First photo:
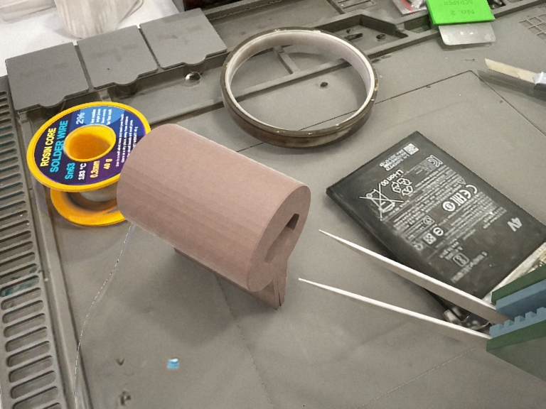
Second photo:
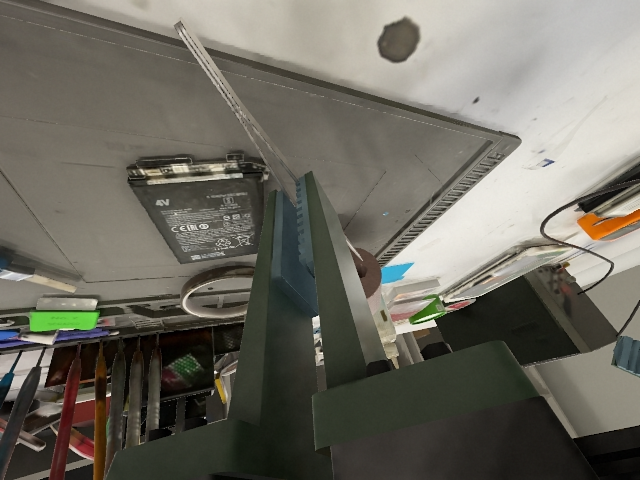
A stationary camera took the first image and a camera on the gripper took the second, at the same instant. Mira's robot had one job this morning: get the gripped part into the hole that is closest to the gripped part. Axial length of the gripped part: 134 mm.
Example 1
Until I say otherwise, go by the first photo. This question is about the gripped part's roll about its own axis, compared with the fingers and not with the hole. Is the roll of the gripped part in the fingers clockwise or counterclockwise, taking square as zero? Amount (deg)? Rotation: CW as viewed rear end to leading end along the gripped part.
Counterclockwise, 5 deg
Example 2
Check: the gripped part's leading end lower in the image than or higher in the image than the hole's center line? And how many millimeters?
0 mm
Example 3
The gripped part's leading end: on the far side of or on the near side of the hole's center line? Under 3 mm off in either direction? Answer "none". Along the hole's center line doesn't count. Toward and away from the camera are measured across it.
none
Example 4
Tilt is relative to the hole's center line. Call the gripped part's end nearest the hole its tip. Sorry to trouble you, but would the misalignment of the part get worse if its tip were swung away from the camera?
No
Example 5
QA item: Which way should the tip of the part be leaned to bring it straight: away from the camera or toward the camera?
The tip should be leaned 11° away from the camera.
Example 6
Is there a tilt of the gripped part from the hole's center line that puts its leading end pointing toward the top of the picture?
No
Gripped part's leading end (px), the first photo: (309,254)
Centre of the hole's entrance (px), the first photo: (281,239)
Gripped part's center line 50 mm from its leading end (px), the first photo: (459,315)
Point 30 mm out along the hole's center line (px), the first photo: (364,281)
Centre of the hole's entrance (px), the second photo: (351,273)
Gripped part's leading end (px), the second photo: (349,267)
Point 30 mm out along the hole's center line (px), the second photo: (346,254)
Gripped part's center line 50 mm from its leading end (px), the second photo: (319,223)
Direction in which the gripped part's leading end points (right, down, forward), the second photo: [0.38, 0.50, 0.78]
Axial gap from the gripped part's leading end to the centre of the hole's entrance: 10 mm
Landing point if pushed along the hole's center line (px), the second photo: (350,273)
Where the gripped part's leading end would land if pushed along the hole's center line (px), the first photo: (281,239)
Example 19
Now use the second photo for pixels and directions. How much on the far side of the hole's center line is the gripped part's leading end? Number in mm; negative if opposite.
0
